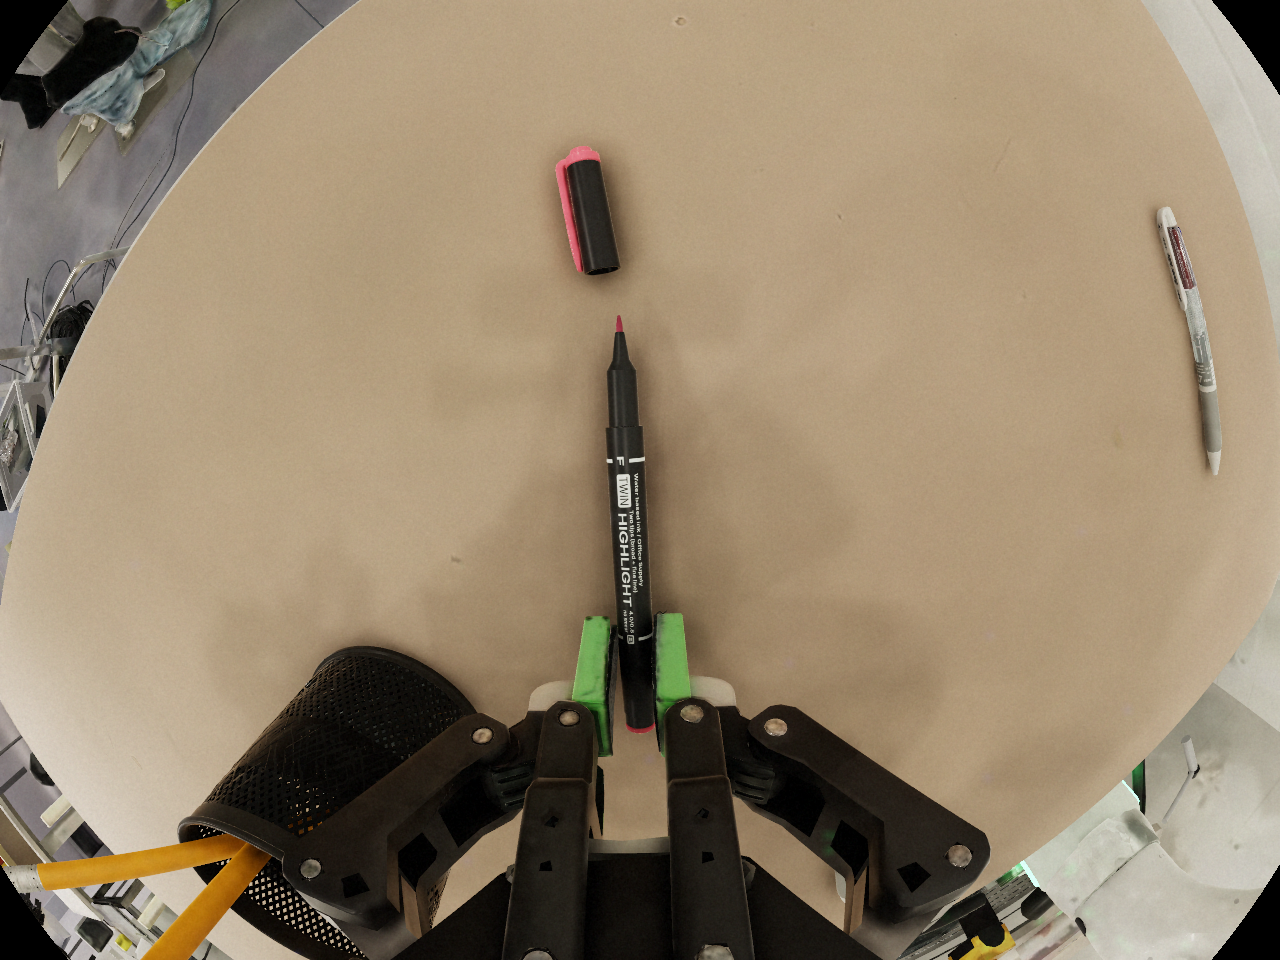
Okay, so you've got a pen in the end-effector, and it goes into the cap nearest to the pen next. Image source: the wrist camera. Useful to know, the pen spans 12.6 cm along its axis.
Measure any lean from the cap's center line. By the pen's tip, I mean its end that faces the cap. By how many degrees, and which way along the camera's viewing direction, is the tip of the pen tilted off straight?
6° away from the camera

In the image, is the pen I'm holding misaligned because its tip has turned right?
Yes

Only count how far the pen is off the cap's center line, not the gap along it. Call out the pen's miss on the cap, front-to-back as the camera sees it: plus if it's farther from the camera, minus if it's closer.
-3 mm

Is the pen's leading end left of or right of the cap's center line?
right

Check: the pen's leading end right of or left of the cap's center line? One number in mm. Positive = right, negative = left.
2
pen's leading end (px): (618, 314)
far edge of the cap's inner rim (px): (603, 273)
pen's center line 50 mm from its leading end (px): (627, 494)
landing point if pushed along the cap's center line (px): (610, 267)
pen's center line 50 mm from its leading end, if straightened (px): (650, 488)
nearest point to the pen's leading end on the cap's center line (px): (611, 317)
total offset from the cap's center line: 4 mm
